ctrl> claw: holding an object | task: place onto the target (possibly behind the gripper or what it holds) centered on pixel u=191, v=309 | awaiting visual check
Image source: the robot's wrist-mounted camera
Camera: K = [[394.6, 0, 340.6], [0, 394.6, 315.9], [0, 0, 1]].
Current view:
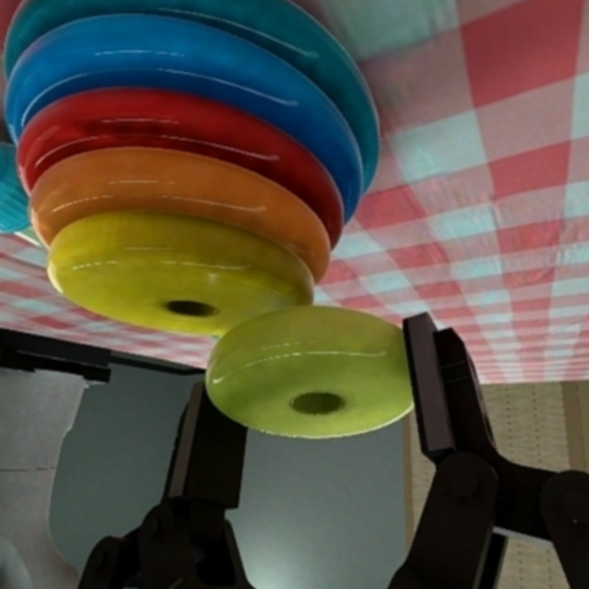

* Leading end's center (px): (317, 362)
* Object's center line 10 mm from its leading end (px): (317, 391)
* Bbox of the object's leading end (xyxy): [216, 301, 416, 403]
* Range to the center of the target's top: 13.2 cm
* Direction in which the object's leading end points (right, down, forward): [-0.03, -0.80, 0.60]
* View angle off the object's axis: 60°
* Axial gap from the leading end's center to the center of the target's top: 14.8 mm
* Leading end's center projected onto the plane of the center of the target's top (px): (319, 318)
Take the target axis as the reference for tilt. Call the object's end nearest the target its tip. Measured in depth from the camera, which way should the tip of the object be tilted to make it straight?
Toward the camera
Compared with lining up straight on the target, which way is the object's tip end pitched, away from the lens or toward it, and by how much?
Away from the lens, 20°
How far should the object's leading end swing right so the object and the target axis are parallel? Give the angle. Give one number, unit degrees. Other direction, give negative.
-2
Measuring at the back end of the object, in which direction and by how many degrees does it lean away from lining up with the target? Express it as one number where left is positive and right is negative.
+2°
